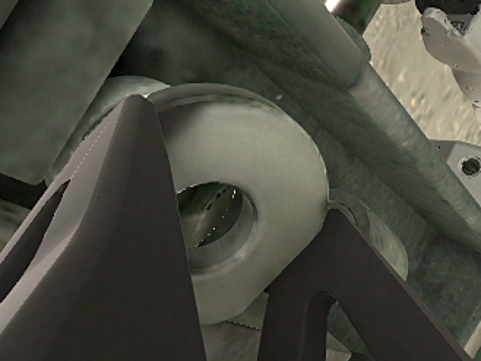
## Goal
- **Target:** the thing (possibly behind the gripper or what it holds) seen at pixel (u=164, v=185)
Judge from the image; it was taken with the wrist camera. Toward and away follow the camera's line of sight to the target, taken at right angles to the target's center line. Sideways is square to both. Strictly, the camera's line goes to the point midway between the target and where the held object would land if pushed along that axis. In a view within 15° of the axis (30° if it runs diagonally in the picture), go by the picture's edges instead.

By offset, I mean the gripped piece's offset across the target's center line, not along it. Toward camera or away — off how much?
3.0 mm toward the camera.
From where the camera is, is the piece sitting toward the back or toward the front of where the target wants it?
front
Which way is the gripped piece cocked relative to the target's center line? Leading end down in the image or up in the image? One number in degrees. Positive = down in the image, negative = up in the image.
-16
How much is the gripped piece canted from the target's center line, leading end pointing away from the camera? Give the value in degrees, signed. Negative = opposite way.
7
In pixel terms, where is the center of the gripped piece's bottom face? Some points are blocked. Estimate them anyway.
(196, 207)
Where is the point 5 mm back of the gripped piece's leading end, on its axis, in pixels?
(202, 222)
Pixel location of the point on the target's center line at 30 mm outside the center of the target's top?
(245, 254)
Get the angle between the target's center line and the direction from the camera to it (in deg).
35
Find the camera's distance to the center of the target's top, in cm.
9.1 cm
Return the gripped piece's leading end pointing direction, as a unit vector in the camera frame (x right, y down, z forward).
[-0.30, -0.45, 0.84]
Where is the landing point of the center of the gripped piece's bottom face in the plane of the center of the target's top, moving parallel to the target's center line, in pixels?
(157, 175)
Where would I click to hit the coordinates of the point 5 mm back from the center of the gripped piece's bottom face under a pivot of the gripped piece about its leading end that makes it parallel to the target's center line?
(210, 218)
